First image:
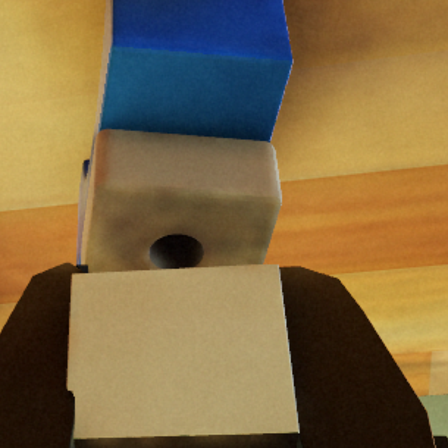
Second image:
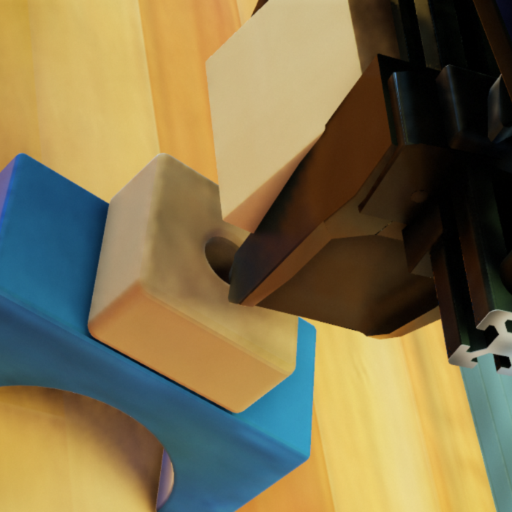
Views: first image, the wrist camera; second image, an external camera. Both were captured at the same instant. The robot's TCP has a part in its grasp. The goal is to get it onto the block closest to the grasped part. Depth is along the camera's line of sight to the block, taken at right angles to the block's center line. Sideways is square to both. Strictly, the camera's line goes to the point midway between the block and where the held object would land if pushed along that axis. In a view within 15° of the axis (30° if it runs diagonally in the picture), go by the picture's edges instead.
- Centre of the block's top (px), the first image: [176, 253]
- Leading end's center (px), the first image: [178, 331]
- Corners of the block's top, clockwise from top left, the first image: [94, 182], [286, 198], [249, 317], [78, 303]
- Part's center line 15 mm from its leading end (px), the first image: [181, 412]
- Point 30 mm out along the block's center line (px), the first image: [182, 400]
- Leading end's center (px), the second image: [292, 175]
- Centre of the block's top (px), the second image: [228, 258]
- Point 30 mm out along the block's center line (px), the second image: [358, 147]
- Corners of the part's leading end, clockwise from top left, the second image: [204, 61], [352, 136], [379, 288], [221, 220]
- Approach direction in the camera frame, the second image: [-0.67, 0.51, 0.54]
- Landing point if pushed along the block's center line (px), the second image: [206, 250]
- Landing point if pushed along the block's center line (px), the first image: [174, 235]
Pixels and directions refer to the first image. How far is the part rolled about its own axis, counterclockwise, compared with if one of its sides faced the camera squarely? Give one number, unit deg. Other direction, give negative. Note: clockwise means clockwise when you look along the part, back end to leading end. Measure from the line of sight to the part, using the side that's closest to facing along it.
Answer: +1
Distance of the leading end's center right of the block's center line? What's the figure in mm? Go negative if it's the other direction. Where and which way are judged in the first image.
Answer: -0.2
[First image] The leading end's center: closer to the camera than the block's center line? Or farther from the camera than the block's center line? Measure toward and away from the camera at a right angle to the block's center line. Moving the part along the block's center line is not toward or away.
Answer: Closer
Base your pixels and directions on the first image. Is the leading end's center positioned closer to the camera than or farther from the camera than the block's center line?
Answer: Closer
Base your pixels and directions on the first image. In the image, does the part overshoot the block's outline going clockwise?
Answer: No.
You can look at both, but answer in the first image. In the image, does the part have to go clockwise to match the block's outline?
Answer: Yes.
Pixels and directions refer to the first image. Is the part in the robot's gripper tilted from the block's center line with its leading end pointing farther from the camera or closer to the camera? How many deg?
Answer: 0°
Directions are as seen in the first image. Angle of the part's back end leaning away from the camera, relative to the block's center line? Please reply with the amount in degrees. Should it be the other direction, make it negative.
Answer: 0
